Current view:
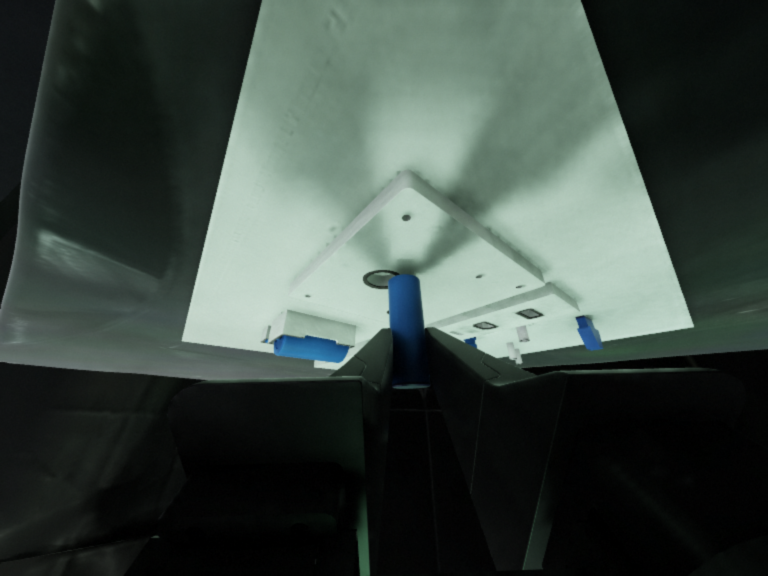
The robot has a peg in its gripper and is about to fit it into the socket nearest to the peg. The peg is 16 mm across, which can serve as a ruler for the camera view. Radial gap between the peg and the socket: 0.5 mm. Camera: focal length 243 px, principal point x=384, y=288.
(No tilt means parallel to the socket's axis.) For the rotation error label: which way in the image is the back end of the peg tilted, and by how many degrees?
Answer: Right, 2°
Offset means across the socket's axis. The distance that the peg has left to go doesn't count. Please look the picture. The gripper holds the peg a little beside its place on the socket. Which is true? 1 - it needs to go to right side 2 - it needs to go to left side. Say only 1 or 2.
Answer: 2
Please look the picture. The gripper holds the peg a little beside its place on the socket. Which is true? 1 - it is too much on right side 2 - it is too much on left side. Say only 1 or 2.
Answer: 1
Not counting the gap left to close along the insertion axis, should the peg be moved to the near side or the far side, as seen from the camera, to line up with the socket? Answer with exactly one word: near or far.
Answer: far
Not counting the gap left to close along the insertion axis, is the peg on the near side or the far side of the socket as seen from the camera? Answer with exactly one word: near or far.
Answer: near
